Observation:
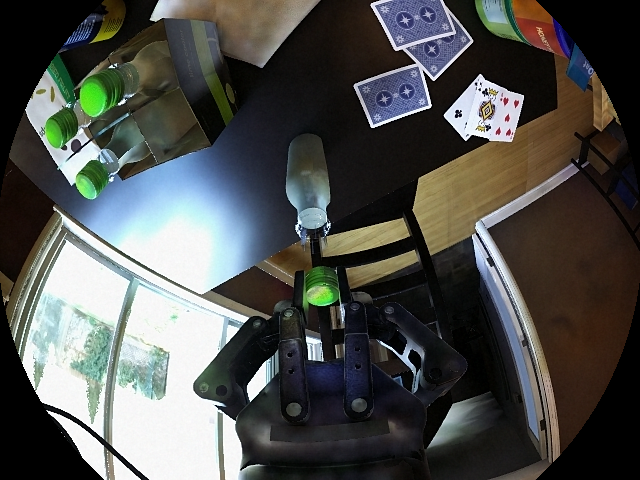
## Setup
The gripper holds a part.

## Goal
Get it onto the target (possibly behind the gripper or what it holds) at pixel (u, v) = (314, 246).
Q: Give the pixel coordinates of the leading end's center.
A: (321, 277)
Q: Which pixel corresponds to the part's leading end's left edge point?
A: (304, 279)
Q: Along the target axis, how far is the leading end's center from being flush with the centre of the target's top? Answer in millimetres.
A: 21.1 mm
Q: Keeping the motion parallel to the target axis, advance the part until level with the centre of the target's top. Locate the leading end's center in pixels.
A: (319, 255)
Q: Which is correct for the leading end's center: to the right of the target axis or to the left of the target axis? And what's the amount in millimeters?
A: Right, 2.9 mm
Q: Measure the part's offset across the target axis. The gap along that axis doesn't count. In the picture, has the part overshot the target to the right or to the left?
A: It has overshot to the right.
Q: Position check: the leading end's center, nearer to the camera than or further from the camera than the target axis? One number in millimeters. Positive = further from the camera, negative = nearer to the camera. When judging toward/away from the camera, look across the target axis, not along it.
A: +12.4
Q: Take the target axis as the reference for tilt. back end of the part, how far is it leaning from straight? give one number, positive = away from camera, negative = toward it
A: -10.8°
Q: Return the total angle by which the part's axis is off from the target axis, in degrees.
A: 10.9 degrees
